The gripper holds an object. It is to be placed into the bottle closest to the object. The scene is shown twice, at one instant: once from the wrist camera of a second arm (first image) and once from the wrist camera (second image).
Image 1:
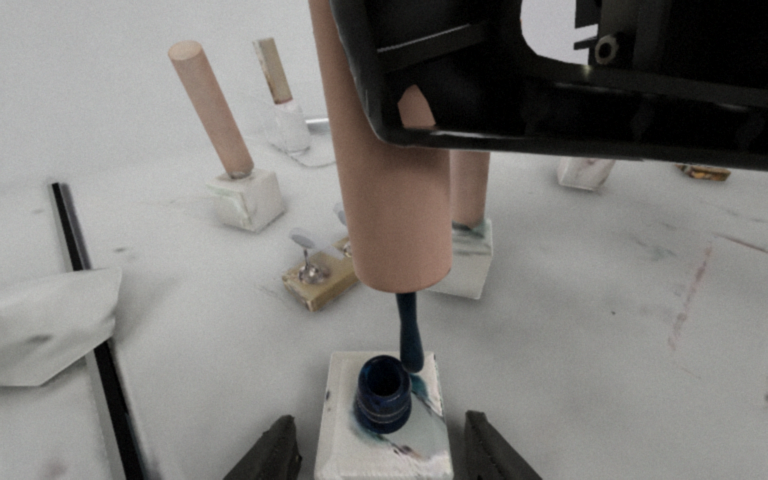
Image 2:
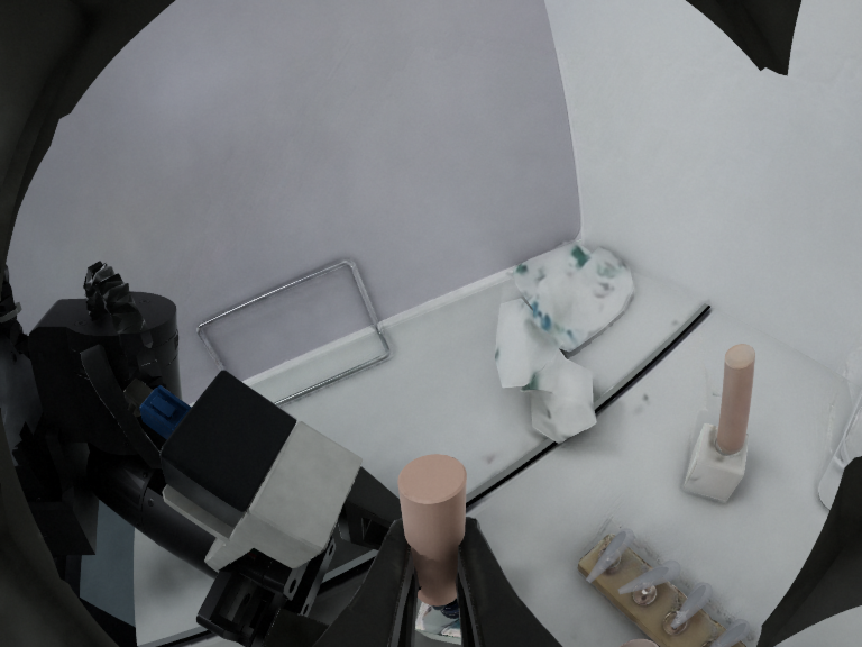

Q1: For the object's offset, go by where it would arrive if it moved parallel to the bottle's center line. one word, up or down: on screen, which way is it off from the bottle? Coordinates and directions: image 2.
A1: down
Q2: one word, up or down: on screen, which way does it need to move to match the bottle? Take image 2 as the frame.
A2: up
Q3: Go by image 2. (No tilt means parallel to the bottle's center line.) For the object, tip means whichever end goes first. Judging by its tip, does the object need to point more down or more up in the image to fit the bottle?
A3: up
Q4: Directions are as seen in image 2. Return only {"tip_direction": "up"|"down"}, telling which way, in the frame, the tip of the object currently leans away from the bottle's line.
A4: {"tip_direction": "down"}
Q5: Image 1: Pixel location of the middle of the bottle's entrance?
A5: x=383, y=377
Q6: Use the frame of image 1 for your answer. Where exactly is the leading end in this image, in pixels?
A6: x=413, y=367
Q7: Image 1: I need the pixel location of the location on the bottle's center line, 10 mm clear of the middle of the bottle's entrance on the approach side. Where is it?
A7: x=384, y=352
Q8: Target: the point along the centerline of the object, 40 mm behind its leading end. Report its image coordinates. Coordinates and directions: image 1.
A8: x=393, y=170
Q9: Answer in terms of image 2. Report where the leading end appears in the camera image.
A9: x=438, y=606
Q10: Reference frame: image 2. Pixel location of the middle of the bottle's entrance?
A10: x=449, y=596
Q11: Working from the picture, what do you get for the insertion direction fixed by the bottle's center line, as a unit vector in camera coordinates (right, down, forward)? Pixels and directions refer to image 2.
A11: [0.23, 0.80, 0.55]
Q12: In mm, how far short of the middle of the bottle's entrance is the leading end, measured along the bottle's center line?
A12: 6.5 mm
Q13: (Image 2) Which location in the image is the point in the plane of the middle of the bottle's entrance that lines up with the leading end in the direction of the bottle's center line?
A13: x=442, y=609
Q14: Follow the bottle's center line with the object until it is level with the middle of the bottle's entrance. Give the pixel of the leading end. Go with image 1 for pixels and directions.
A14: x=411, y=382
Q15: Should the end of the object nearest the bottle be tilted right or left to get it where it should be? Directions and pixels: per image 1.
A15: left
